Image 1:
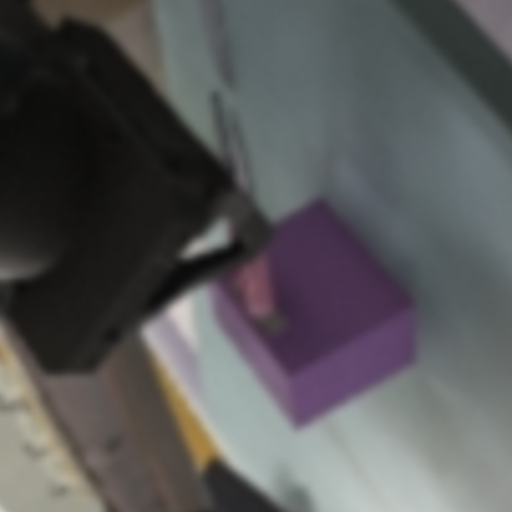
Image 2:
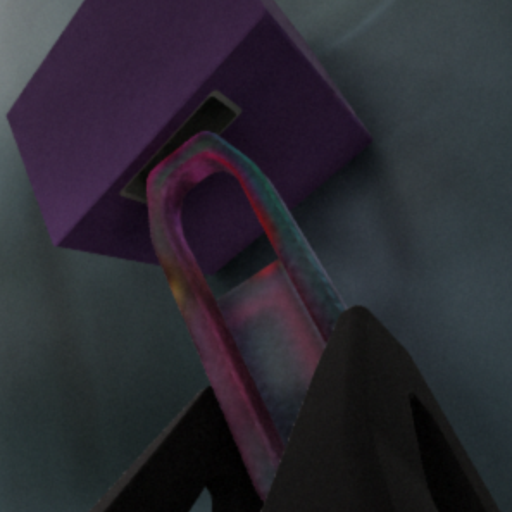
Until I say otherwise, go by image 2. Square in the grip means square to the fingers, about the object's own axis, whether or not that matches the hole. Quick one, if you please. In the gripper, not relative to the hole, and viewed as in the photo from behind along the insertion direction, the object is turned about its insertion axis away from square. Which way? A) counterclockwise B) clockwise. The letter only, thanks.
B
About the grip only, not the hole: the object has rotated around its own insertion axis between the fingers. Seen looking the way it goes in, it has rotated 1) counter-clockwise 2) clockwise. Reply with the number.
2
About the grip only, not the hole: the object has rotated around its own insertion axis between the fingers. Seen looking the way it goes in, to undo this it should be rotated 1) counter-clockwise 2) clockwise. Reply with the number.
1
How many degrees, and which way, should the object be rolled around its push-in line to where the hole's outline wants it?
11° counterclockwise.
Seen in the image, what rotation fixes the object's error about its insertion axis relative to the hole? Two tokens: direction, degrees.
anticlockwise 11
